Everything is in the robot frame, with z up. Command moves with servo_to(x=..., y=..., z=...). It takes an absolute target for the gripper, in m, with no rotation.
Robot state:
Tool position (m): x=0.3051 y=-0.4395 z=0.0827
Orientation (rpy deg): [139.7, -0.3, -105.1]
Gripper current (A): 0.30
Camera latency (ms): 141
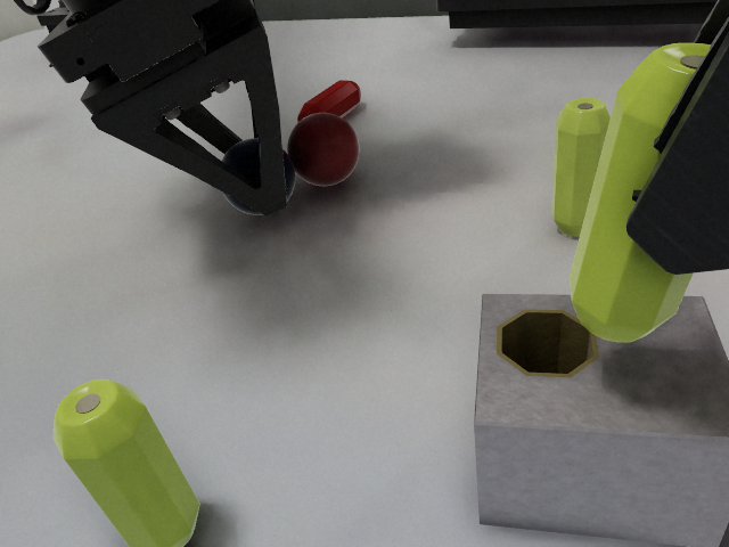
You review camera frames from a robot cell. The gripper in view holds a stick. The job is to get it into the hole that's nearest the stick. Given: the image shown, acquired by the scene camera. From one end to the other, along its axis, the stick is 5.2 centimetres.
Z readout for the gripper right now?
0.0827 m
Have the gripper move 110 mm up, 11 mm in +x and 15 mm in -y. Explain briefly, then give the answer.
Now at x=0.3051 y=-0.4395 z=0.0827
Move by x=0.0110 y=-0.0150 z=0.1100
x: 0.3051 + 0.0110 = 0.3161
y: -0.4395 - 0.0150 = -0.4545
z: 0.0827 + 0.1100 = 0.1927
=> servo_to(x=0.3161, y=-0.4545, z=0.1927)
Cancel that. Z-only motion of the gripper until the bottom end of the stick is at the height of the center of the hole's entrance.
servo_to(x=0.3051, y=-0.4395, z=0.0672)
